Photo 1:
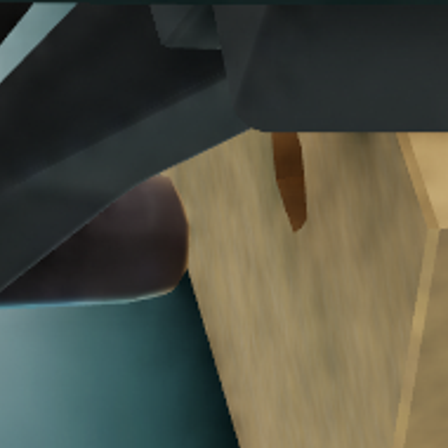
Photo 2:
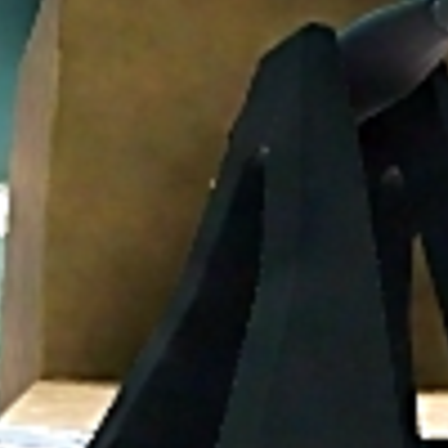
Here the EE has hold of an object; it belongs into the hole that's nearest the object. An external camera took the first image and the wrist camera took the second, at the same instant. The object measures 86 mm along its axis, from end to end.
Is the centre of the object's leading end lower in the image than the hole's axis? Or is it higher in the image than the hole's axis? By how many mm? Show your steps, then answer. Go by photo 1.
Leading end at [179, 235], hole at [288, 163]
Gap along the axis ≈ 8.1 mm
Pushed straight in, it lands at [284, 218]
Its miss has a component of 54.0 px down in the image
Scale that way ≈ 13.32 px/mm
Offset = 54.0 / 13.32 = 4.1 mm
So: Lower, 4.1 mm
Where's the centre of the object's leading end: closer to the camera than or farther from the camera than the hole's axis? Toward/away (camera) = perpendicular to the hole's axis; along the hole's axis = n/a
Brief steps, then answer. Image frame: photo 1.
Photo 1: leading end at [179, 235], hole at [288, 163]
Photo 2: leading end at [254, 141], hole at [240, 198]
Let g be the gap along the axis, d the offset away from photo 1's camera, and s the offset downward in photo 1
s ≈ 4.1 mm
In photo 1 it looks 8.9 mm out along the axis: 0.98 g + 0.21 d = 8.9
In photo 2 it looks 7.3 mm out along the axis: 0.46 g + 0.88 d - 0.11 s = 7.3
Solving: g = 8.1 mm, d = 4.6 mm
So: Farther
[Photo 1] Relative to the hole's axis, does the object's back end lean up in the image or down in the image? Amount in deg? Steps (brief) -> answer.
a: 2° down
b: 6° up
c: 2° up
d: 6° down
Leading end at [179, 235]
10 mm back along its center line: [50, 241]
If it were straight, that would be at [49, 255]
The difference has a component of 14.4 px up in the image
At about 13.43 px/mm, that's 14.4 / 13.43 = 1.1 mm
Its back end leans asin(1.1 / 10) = 6° that way, so its leading end points down in the image
So: b
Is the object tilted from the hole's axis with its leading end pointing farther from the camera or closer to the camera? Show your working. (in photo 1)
Leading end at [179, 235]
10 mm back along its center line: [50, 241]
If it were straight, that would be at [49, 255]
The difference has a component of 1.8 px closer to the camera
At about 2.12 px/mm, that's 1.8 / 2.12 = 0.8 mm
Its back end leans asin(0.8 / 10) = 5° that way, so its leading end points farther from the camera
So: Farther
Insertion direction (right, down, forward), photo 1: [0.96, -0.14, 0.25]
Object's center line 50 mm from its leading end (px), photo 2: [433, 23]
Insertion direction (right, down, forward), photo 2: [-0.38, 0.50, 0.78]
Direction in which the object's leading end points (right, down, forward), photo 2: [-0.41, 0.38, 0.83]
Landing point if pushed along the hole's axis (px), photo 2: [236, 160]
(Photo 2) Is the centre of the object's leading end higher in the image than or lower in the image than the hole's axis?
Higher
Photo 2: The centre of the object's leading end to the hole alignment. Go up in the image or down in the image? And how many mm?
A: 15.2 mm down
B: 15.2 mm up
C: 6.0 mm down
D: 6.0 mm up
C
